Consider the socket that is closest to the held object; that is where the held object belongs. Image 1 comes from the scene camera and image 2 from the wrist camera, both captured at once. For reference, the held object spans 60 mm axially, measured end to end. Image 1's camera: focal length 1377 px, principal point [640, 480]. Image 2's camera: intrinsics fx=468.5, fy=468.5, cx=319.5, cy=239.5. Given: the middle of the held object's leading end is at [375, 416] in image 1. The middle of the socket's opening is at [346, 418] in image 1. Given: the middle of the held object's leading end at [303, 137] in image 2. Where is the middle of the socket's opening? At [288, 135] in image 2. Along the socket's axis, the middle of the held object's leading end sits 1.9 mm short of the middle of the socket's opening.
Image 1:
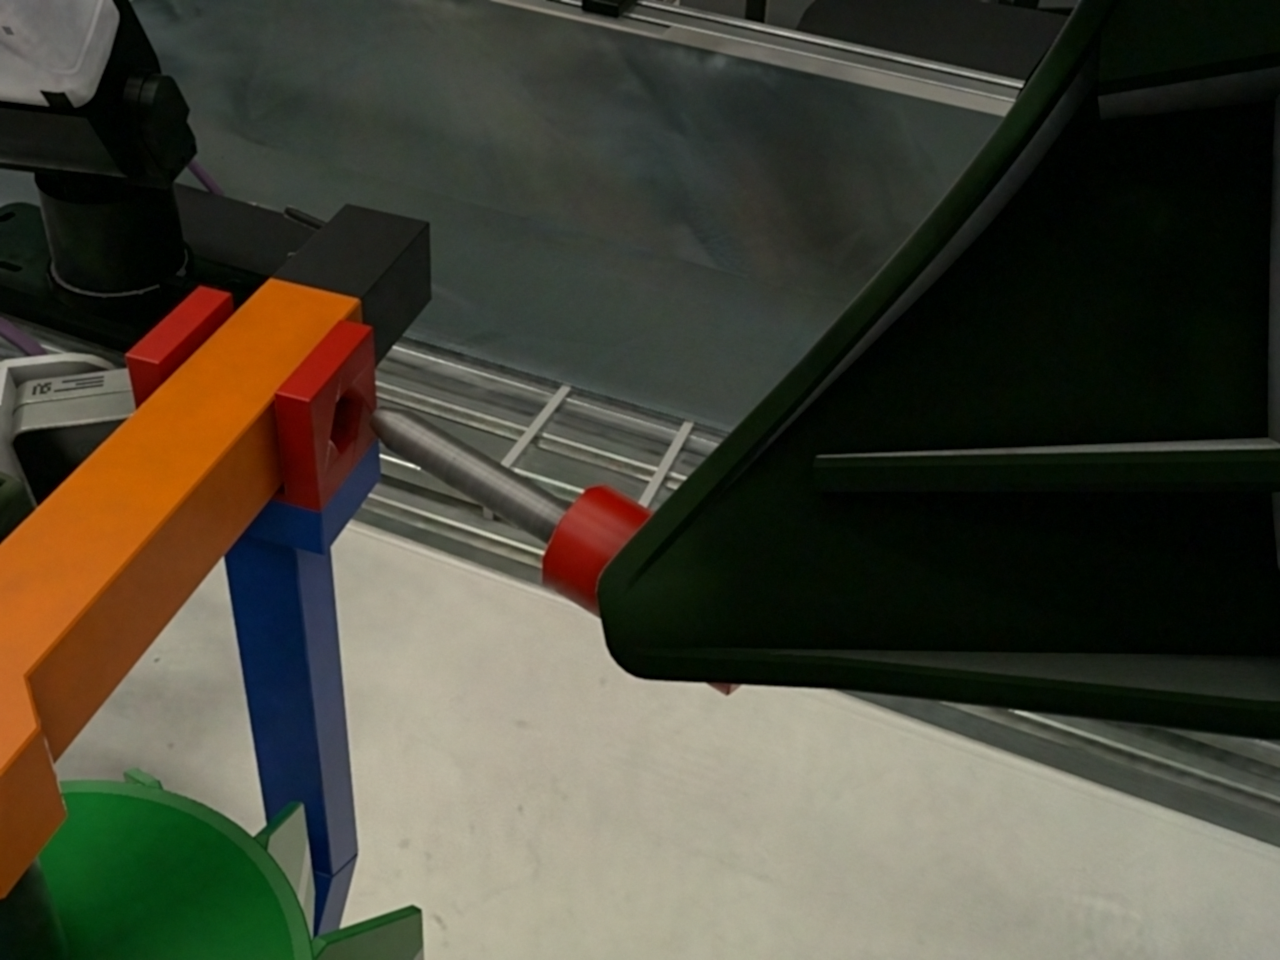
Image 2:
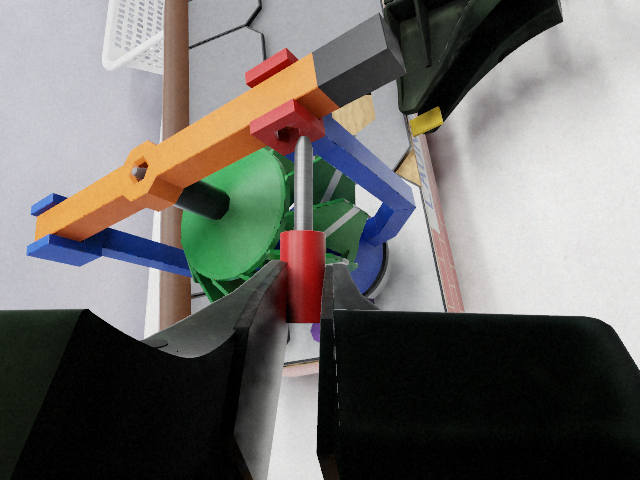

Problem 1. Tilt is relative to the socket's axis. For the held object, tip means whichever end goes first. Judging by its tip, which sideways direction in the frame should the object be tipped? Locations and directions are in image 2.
Left
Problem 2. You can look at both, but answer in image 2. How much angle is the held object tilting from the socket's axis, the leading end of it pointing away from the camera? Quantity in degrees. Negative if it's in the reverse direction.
-14
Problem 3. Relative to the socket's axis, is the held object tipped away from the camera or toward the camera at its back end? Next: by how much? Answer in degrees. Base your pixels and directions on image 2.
Away, 14 degrees
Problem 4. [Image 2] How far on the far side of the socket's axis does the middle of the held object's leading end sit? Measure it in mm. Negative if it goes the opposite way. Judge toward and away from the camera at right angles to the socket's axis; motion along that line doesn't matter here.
-0.5
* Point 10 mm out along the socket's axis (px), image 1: [417, 436]
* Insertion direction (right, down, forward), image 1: [-0.95, -0.24, 0.18]
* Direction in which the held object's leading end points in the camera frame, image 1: [-0.84, -0.48, 0.27]
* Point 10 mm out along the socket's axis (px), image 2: [291, 161]
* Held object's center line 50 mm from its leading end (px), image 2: [302, 290]
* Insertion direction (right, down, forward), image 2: [-0.13, -0.92, 0.37]
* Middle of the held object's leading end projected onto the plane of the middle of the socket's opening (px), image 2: [303, 132]
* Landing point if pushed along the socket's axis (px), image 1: [362, 412]
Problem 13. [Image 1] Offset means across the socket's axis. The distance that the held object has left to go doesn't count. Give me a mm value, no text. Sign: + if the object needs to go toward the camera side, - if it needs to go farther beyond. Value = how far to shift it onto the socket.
4.8
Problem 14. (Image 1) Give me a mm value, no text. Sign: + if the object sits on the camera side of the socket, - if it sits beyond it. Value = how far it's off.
-4.8
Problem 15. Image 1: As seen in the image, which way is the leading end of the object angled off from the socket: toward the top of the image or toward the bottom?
top
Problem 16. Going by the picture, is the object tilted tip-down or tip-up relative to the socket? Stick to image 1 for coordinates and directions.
tip-up
